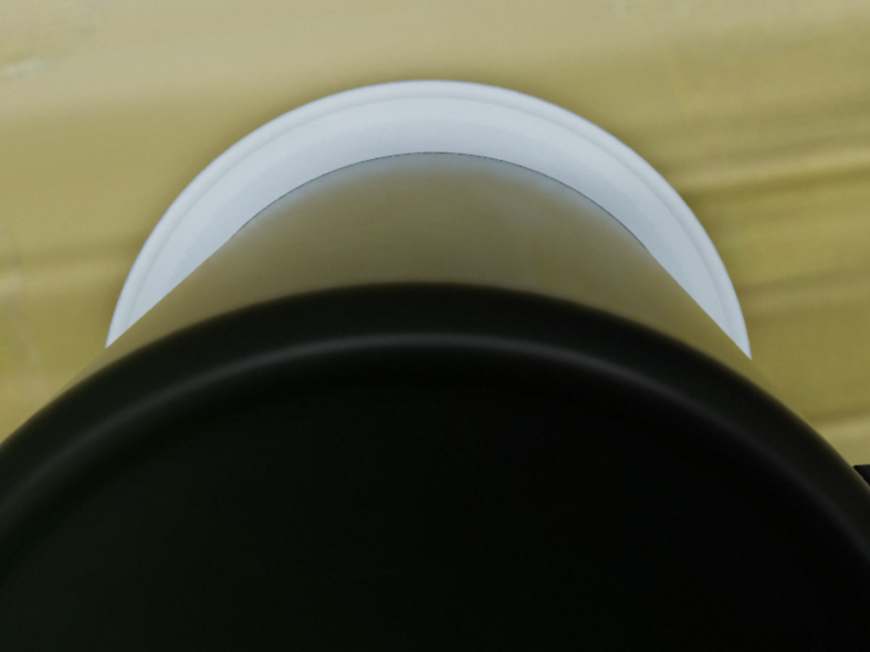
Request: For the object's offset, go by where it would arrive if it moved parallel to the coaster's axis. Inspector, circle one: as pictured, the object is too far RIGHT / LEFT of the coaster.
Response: Right
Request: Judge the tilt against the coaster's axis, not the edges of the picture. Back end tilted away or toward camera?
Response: away
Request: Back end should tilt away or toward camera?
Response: toward
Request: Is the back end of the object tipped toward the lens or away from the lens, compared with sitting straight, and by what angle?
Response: Away from the lens, 3°
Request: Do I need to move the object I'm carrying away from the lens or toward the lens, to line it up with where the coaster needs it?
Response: I need to move it toward the lens.
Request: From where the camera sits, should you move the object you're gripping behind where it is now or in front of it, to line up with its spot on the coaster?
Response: In front
